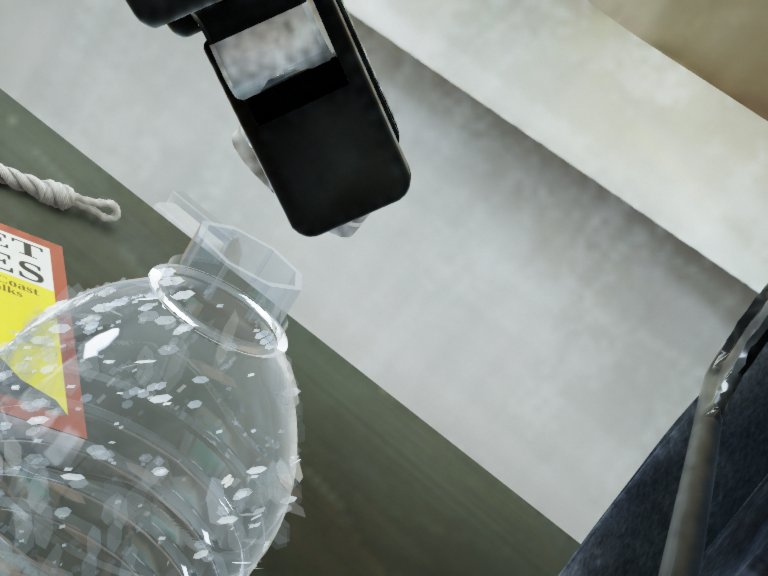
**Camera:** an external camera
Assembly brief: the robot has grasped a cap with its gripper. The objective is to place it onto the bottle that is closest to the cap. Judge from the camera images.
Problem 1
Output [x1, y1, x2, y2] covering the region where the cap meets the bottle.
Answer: [110, 80, 410, 380]
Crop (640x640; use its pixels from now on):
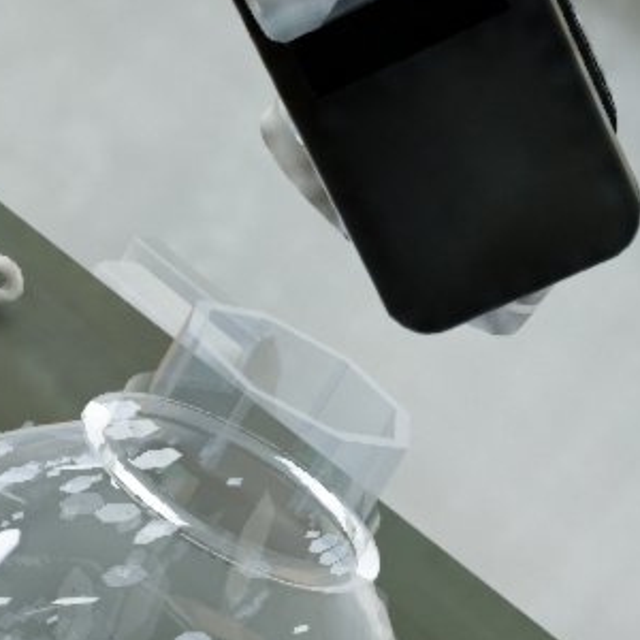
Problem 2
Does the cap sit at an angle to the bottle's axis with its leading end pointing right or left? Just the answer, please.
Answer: left
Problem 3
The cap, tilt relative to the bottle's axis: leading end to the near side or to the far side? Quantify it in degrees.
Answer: 1° to the near side
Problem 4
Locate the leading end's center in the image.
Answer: (389, 225)
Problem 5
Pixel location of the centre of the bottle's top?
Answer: (302, 373)
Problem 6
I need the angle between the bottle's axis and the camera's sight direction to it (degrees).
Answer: 72
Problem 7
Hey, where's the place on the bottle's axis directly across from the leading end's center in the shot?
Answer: (390, 225)
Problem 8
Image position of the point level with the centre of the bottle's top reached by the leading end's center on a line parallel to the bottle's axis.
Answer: (301, 374)
